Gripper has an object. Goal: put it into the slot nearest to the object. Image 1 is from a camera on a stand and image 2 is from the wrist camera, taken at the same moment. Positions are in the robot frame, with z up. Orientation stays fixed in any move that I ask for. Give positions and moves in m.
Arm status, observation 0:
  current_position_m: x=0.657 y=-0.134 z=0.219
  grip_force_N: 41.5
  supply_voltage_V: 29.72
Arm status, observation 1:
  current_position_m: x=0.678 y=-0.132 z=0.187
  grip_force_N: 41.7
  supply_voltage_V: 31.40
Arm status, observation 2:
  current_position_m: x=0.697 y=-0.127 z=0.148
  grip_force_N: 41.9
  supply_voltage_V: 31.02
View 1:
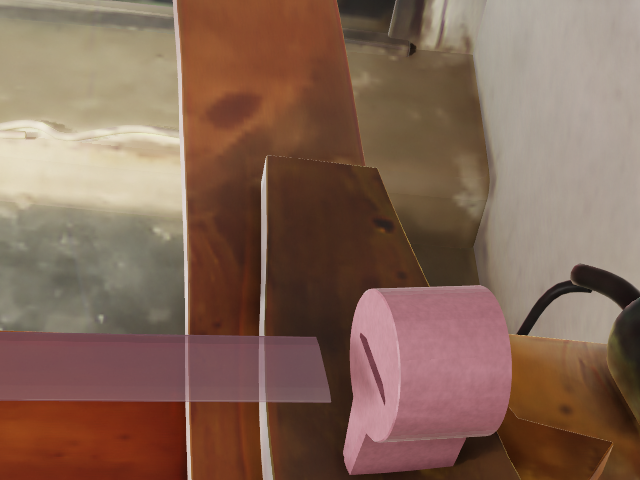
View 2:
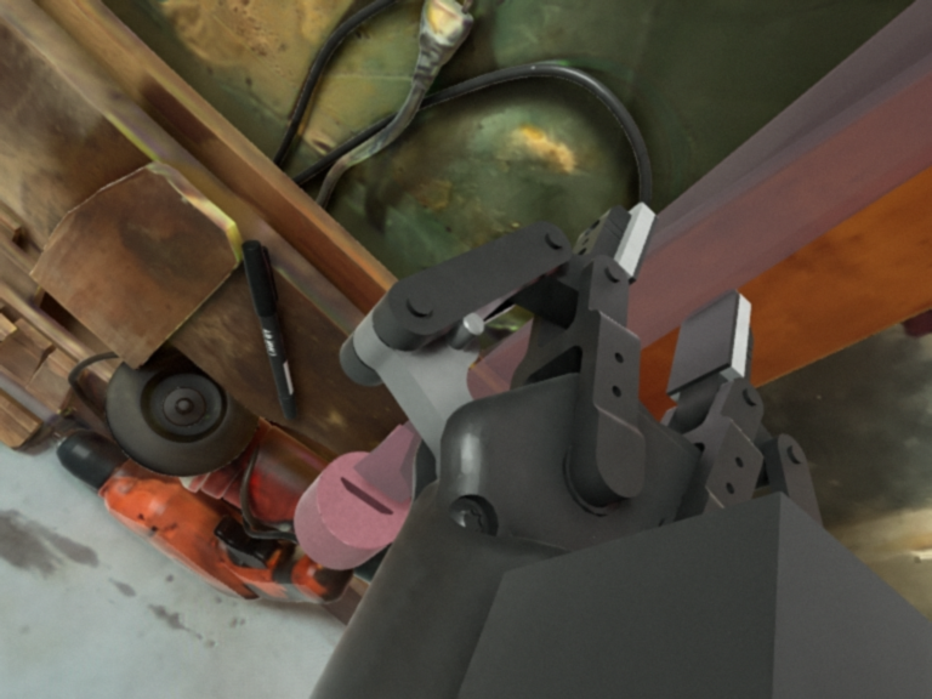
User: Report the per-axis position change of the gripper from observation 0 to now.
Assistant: x=0.040 y=0.007 z=-0.071

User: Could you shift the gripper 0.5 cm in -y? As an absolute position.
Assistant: x=0.697 y=-0.132 z=0.148
